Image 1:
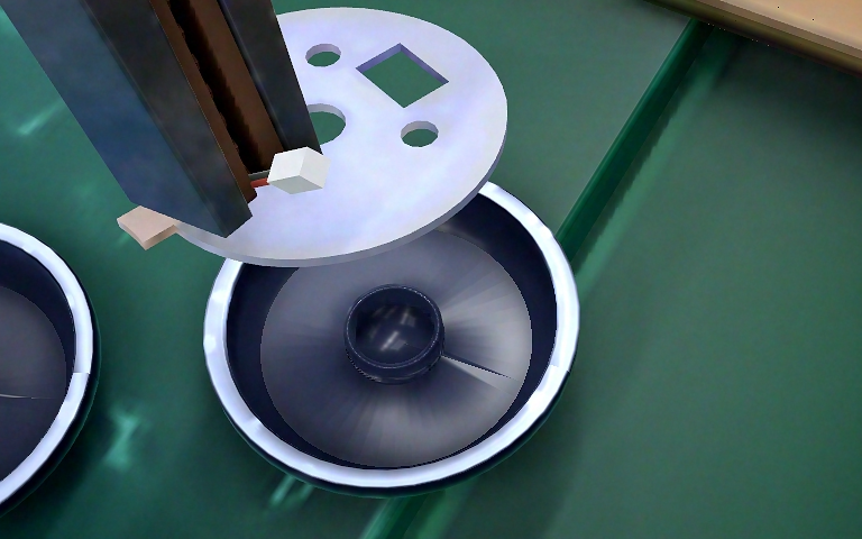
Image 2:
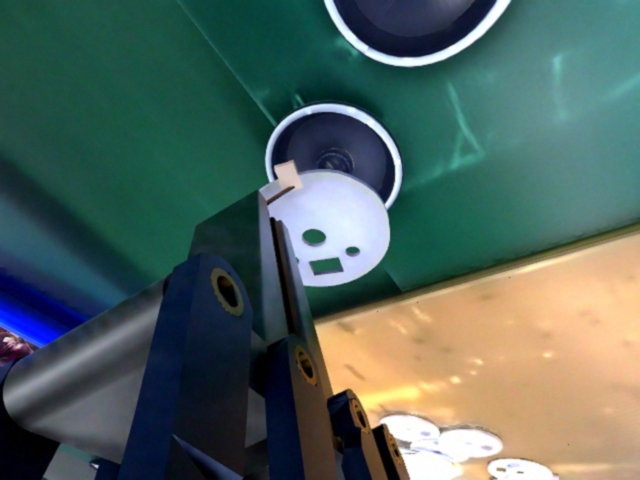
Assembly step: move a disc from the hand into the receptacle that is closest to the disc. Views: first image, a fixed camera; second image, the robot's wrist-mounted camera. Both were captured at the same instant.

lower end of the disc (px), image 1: [307, 140]
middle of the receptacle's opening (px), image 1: [389, 313]
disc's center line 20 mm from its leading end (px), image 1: [286, 32]
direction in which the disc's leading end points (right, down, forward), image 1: [0.07, 0.65, 0.75]
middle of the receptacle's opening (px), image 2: [331, 173]
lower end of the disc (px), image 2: [311, 231]
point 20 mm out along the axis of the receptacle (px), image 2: [322, 196]
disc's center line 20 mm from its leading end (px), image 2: [305, 274]
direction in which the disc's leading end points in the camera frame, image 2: [0.08, -0.70, 0.71]
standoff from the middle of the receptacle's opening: 51.0 mm
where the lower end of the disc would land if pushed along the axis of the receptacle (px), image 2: [337, 163]
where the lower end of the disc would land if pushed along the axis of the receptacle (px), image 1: [353, 314]
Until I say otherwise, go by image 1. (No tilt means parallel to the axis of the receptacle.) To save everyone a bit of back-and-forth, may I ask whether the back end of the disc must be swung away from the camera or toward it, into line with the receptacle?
Toward
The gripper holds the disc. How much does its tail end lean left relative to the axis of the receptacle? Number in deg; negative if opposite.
-3
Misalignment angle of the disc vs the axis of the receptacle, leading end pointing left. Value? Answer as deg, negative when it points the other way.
3
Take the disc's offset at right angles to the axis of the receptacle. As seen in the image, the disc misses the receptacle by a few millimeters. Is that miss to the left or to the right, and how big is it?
To the left, 6.3 mm
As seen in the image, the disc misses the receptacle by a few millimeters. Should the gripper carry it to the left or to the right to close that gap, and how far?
To the right, 6.3 mm
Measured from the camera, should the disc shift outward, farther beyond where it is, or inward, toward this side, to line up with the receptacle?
Inward
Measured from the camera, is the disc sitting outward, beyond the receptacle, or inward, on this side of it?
Outward
